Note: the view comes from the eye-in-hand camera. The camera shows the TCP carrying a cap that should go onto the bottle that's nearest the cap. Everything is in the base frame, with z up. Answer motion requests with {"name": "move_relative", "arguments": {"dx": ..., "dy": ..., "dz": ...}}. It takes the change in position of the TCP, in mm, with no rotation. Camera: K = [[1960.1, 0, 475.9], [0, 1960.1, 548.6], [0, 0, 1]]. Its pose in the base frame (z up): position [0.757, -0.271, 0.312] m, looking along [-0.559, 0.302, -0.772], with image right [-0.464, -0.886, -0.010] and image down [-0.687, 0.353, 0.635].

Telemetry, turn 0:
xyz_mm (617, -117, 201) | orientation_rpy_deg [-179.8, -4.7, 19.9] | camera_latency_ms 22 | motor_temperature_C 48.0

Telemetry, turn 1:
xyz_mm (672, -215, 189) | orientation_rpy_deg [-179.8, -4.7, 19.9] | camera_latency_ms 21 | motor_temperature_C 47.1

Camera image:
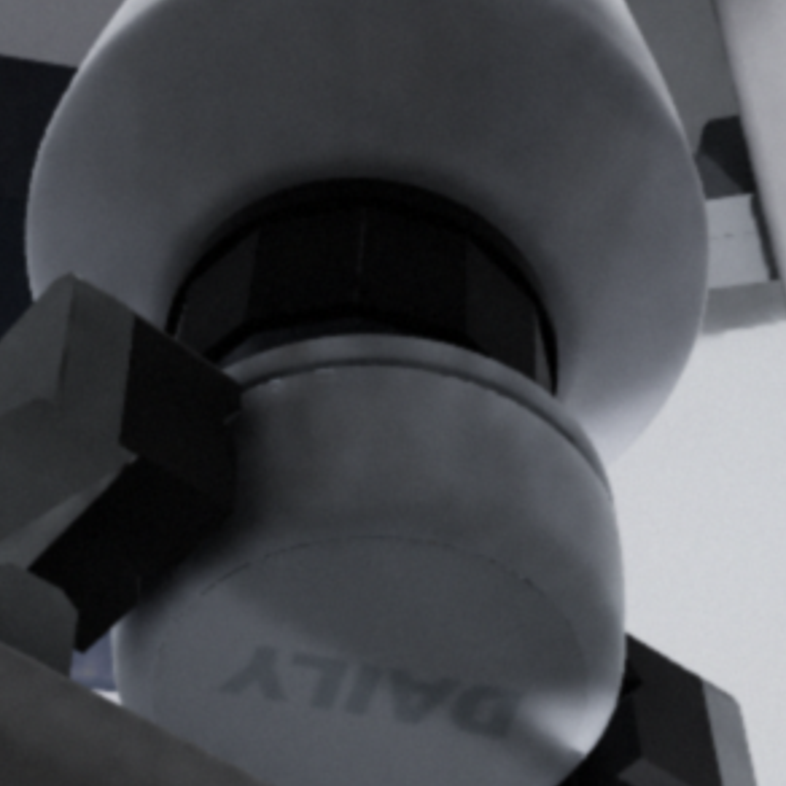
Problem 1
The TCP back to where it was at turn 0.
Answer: {"name": "move_relative", "arguments": {"dx": -55, "dy": 98, "dz": 12}}

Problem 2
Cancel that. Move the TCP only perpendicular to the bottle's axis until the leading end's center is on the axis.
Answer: {"name": "move_relative", "arguments": {"dx": 1, "dy": 1, "dz": 0}}
